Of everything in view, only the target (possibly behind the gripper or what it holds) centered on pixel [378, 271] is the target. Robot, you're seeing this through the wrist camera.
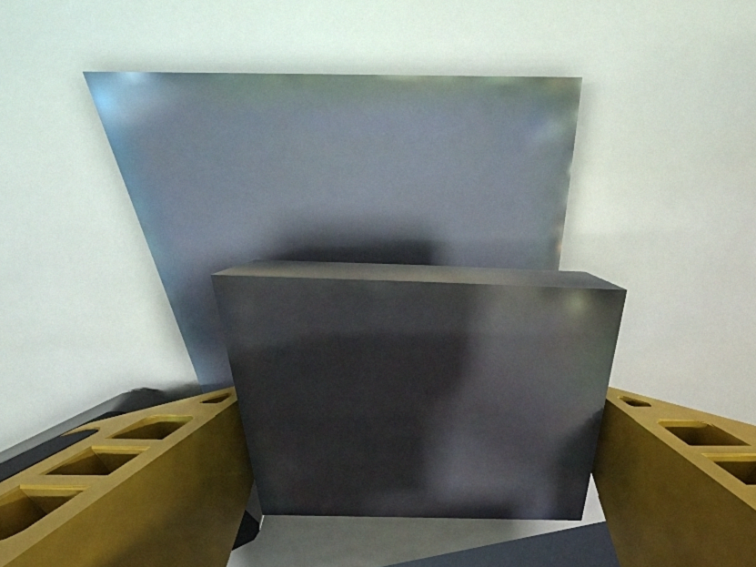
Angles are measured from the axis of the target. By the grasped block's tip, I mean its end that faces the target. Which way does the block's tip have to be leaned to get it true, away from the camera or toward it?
Toward
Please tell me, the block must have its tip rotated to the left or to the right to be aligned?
To the left.
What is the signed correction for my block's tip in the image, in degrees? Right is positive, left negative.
-9°
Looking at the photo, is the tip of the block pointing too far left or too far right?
It's pointing too far right.
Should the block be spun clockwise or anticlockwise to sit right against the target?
anticlockwise
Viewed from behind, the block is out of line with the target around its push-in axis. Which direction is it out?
Clockwise
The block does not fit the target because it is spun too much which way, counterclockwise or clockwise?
clockwise
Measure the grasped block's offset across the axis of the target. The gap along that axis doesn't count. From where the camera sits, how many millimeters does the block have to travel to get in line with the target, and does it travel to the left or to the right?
3 mm, to the left
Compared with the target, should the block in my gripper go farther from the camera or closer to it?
It should go closer to the camera.
